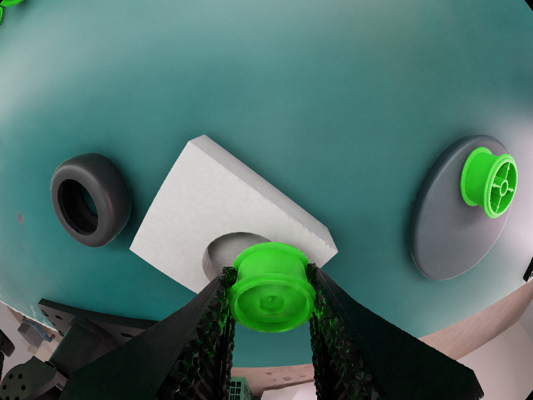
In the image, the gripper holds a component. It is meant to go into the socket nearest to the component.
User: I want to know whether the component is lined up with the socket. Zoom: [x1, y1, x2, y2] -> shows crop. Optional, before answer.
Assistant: [140, 140, 400, 400]
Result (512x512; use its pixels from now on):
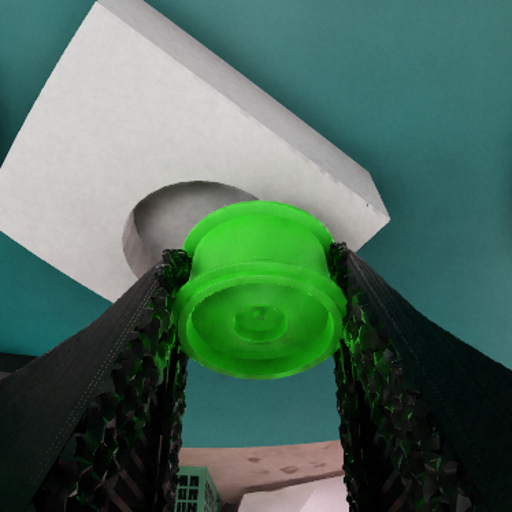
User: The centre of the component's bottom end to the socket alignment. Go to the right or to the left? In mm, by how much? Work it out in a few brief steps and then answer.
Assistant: Leading end at (259, 260), socket at (204, 252)
Gap along the axis ≈ 2.4 mm
Pushed straight in, it lands at (259, 253)
Its miss has a component of 54.6 px to the right
Scale that way ≈ 4.42 px/mm
Offset = 54.6 / 4.42 = 12.4 mm
Answer: left, 12.4 mm
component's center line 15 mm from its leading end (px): (259, 309)
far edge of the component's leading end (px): (254, 311)
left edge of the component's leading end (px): (182, 255)
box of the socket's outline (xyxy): [122, 180, 289, 310]
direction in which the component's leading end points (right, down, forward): [0.01, -0.38, 0.92]
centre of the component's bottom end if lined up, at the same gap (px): (203, 259)
